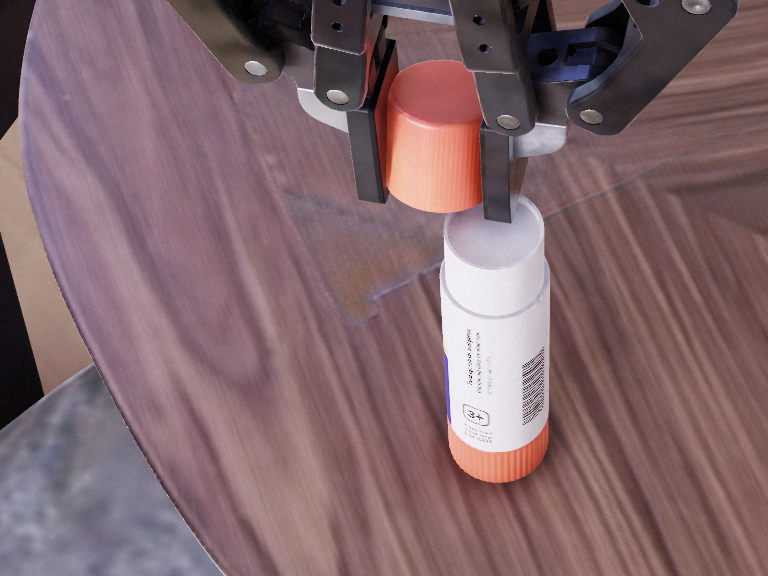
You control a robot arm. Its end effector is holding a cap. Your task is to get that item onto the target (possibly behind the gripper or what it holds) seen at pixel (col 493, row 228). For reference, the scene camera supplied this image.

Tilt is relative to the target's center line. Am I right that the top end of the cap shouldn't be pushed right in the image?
Yes
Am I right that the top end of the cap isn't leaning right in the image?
No
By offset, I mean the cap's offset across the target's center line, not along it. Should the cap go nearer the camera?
Yes
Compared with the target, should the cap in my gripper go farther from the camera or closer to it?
It should go closer to the camera.
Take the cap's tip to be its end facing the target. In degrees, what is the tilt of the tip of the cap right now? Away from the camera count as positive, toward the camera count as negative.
-14.6°
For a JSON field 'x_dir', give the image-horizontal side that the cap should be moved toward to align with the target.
right
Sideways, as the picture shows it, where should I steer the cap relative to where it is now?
Further right
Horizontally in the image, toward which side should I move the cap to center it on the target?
The right.
